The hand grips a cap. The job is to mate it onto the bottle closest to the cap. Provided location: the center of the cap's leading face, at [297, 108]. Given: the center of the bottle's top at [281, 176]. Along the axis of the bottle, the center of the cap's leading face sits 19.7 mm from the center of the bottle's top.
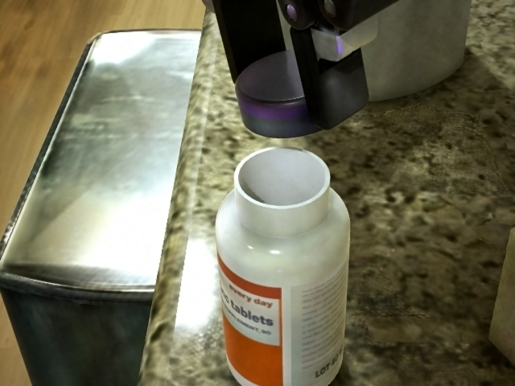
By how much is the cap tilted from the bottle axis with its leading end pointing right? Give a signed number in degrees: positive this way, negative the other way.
9.9
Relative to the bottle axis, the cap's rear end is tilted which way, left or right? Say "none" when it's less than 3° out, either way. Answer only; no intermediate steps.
left
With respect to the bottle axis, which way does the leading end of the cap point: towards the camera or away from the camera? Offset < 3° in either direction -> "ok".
towards
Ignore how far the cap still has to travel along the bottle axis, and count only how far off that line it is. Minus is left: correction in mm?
-6 mm
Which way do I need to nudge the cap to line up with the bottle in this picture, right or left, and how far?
Left, 6 mm
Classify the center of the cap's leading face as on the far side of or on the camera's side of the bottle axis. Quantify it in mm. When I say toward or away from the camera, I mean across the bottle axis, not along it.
far side, 13 mm
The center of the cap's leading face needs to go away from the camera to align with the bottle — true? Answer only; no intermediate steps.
no
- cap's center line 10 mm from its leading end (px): [292, 83]
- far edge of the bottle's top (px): [282, 145]
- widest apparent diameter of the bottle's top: 96 px
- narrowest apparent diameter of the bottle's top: 62 px
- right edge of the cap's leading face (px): [353, 98]
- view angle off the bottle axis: 49.5°
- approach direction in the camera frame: [0.03, 0.75, 0.66]
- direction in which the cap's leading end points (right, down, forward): [0.20, 0.80, 0.56]
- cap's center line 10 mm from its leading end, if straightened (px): [297, 84]
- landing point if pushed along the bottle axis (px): [297, 152]
